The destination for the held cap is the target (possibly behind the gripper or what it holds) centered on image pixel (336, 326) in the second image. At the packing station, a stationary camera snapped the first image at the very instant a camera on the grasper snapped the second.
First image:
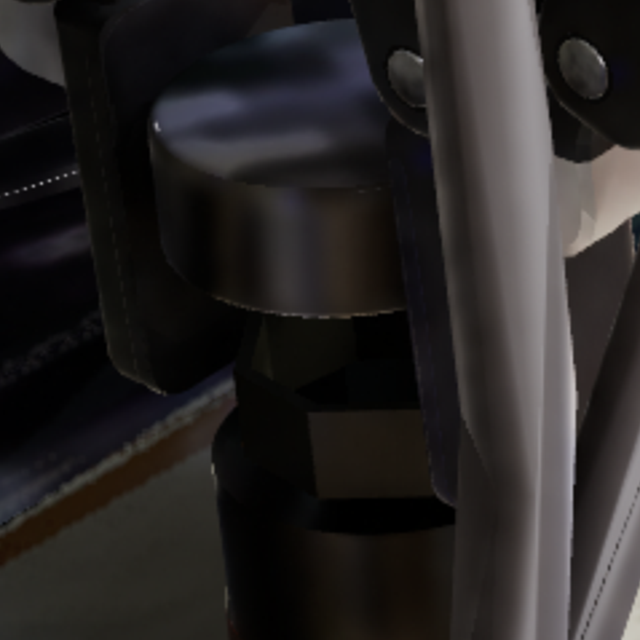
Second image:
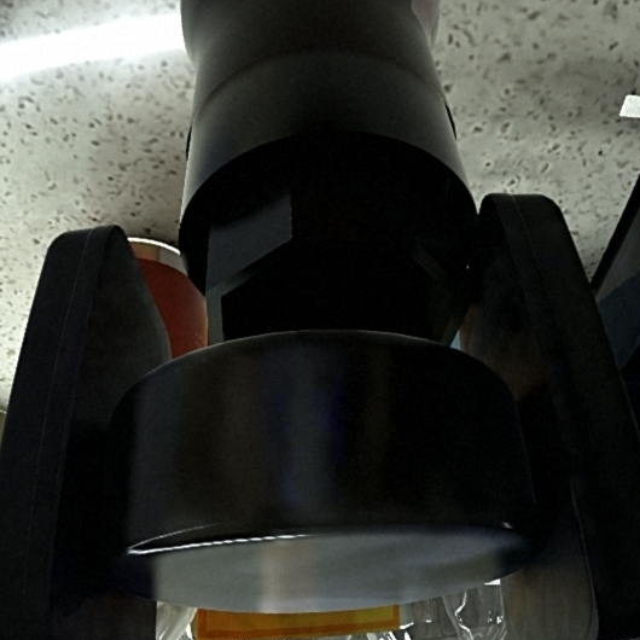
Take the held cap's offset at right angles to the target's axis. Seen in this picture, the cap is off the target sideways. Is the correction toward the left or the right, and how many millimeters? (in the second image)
Toward the right, 2.6 mm
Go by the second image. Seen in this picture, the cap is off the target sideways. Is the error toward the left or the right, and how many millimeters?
Toward the left, 2.6 mm
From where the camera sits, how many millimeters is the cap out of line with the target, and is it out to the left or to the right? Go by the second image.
2.6 mm, to the left
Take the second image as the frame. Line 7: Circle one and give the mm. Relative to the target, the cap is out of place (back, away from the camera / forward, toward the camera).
Forward, toward the camera, 4.8 mm
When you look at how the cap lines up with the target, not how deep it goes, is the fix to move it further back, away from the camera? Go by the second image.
Yes
